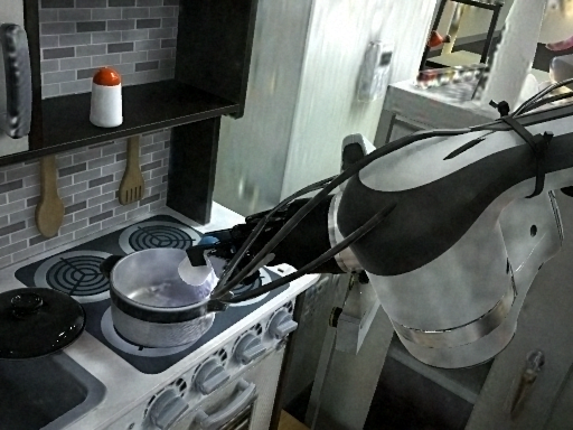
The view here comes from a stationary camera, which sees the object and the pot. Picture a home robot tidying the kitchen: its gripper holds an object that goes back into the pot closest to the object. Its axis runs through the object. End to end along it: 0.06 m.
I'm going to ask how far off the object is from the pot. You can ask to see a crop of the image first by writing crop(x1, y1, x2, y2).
crop(80, 90, 360, 370)
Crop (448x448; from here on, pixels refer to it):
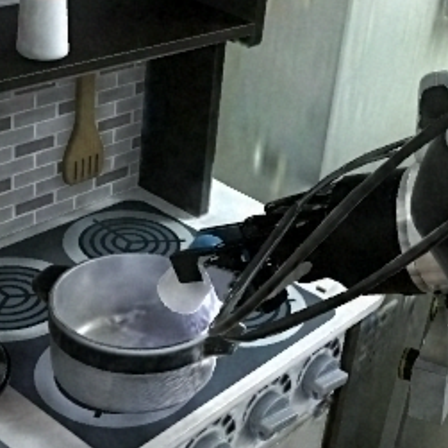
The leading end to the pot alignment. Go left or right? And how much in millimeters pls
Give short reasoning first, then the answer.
Leading end at (178, 295), pot at (138, 297)
Gap along the axis ≈ 8.4 mm
Pushed straight in, it lands at (177, 305)
Its miss has a component of 39.4 px right
Scale that way ≈ 1.43 px/mm
Offset = 39.4 / 1.43 = 27.6 mm
So: Left, 27.6 mm
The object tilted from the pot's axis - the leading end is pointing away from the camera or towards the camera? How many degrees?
Away, 16°
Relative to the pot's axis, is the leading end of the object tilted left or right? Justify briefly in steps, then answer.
Leading end at (178, 295)
50 mm back along its center line: (210, 252)
If it were straight, that would be at (184, 234)
The difference has a component of 27.0 px right
At about 1.49 px/mm, that's 27.0 / 1.49 = 18.1 mm
Its back end leans asin(18.1 / 50) = 21° that way, so its leading end points left
So: Left
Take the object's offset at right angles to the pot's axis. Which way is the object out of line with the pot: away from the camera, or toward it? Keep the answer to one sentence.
It is out of line toward the camera.
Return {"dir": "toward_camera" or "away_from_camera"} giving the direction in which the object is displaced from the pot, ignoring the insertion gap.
{"dir": "toward_camera"}
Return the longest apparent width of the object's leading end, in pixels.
47 px
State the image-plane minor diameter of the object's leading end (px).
33 px
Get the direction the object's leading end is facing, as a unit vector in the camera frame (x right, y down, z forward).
[-0.52, 0.63, 0.57]
